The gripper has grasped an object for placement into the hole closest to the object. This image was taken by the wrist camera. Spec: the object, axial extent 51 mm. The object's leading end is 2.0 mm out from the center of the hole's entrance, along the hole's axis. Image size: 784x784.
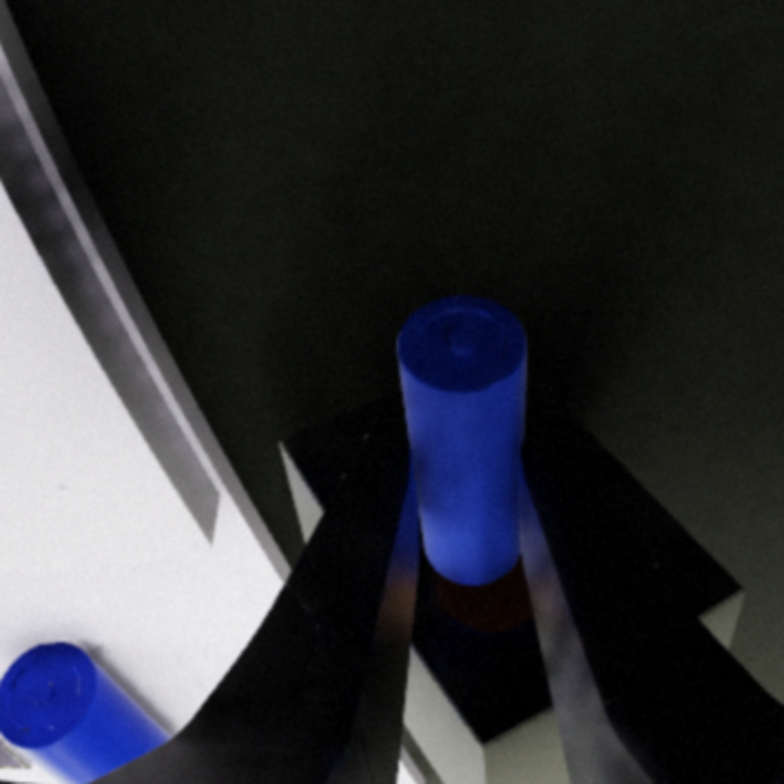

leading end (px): (472, 547)
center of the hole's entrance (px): (493, 585)
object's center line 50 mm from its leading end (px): (464, 342)
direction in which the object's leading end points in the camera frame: [0.00, 0.72, 0.69]
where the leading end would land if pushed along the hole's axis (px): (473, 554)

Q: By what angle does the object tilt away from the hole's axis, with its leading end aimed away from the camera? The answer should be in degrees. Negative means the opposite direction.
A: 9

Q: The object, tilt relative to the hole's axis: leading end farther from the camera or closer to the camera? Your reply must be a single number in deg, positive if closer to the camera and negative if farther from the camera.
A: -9

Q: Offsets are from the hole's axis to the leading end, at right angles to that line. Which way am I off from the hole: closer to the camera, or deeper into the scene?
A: Deeper into the scene.

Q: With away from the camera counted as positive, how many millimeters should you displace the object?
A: -6 mm
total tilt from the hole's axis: 9°
